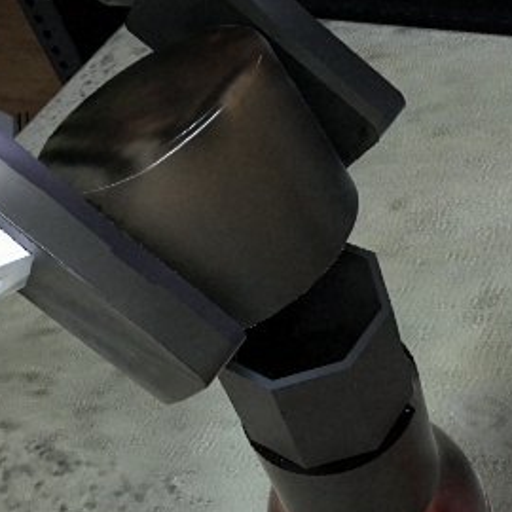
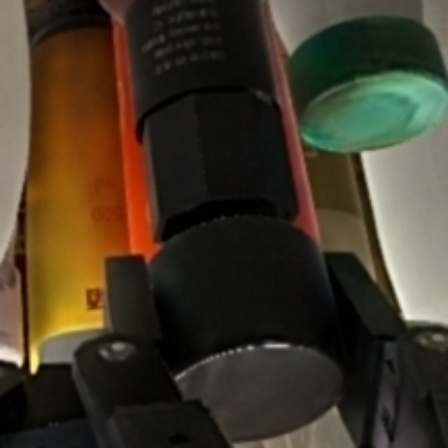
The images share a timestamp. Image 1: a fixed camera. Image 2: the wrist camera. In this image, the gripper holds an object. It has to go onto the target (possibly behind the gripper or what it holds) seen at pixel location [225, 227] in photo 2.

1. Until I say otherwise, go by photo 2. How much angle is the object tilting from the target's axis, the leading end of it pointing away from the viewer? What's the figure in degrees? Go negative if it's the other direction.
18.0
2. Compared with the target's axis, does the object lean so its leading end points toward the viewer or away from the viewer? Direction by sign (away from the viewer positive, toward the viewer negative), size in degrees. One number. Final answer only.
18.0
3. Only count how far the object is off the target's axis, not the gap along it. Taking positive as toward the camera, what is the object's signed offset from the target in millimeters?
+3.8 mm
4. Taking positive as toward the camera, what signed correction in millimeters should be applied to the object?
-3.8 mm
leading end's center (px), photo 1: (249, 247)
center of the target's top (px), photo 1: (294, 305)
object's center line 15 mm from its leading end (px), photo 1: (189, 165)
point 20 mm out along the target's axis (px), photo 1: (258, 209)
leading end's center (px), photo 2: (232, 278)
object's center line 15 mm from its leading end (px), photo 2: (244, 346)
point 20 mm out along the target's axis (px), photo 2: (239, 327)
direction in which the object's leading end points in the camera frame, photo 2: [-0.06, -0.79, 0.61]
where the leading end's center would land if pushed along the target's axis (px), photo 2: (223, 219)
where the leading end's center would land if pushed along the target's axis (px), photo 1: (271, 301)
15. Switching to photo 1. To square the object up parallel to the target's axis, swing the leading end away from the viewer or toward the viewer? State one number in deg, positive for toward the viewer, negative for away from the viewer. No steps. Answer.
-13.3
